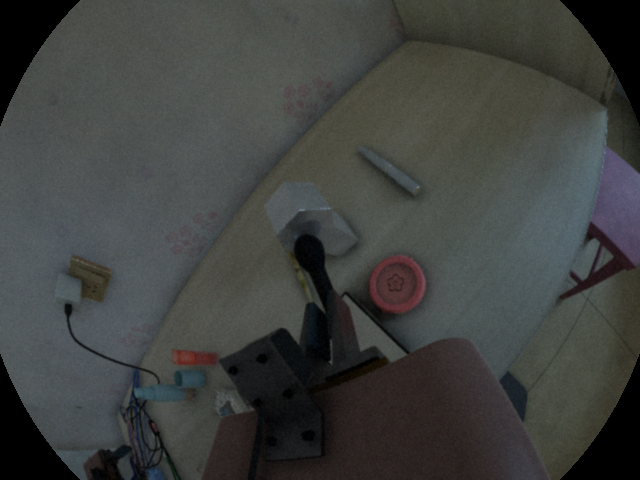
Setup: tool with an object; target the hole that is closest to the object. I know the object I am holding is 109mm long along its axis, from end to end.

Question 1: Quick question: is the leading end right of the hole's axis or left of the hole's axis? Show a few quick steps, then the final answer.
Leading end at (302, 236), hole at (307, 231)
Gap along the axis ≈ 2.7 mm
Pushed straight in, it lands at (301, 234)
Its miss has a component of 6.7 px left
Scale that way ≈ 1.07 px/mm
Offset = 6.7 / 1.07 = 6.3 mm
So: Left
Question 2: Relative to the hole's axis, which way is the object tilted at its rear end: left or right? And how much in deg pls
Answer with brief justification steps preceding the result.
Leading end at (302, 236)
50 mm back along its center line: (322, 283)
If it were straight, that would be at (326, 280)
The difference has a component of 5.4 px left
At about 1.22 px/mm, that's 5.4 / 1.22 = 4.4 mm
Its rear end leans asin(4.4 / 50) = 5° that way, so its leading end points right
So: 5 degrees left
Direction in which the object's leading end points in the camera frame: [-0.35, -0.78, 0.52]
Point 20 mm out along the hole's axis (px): (316, 247)
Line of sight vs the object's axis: 56 degrees
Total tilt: 6 degrees
